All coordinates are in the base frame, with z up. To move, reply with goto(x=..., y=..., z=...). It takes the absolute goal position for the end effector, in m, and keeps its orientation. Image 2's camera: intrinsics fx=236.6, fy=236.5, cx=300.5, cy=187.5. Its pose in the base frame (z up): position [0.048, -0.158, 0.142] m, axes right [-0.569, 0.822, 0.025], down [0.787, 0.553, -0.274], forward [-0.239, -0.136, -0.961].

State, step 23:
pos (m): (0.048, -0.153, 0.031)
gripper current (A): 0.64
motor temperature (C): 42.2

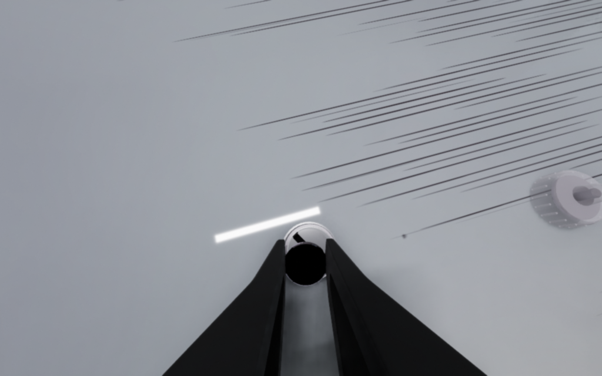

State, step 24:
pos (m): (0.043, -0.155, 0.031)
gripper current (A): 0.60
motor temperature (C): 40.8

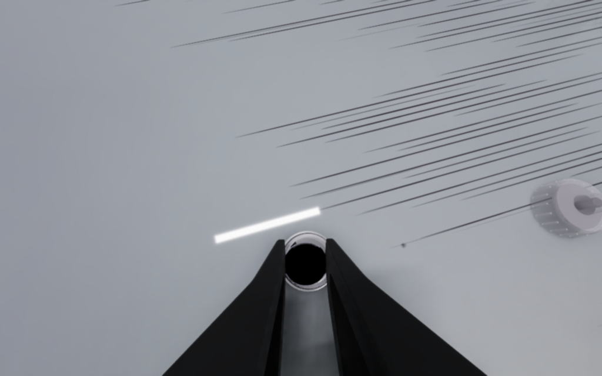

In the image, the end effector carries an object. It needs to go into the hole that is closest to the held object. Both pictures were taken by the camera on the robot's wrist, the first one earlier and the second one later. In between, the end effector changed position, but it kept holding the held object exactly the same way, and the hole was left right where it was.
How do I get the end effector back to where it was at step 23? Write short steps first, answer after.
Now at (0.043, -0.155, 0.031)
Move by (0.005, 0.002, 0.000)
x: 0.043 + 0.005 = 0.048
y: -0.155 + 0.002 = -0.153
z: 0.031 + 0.000 = 0.031
=> goto(x=0.048, y=-0.153, z=0.031)
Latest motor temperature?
40.8 C
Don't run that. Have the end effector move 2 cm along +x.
goto(x=0.063, y=-0.155, z=0.031)
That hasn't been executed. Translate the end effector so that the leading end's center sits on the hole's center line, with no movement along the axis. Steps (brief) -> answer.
Now at (0.043, -0.155, 0.031)
Move by (-0.002, 0.001, 0.000)
x: 0.043 - 0.002 = 0.041
y: -0.155 + 0.001 = -0.154
z: 0.031 + 0.000 = 0.031
=> goto(x=0.041, y=-0.154, z=0.031)
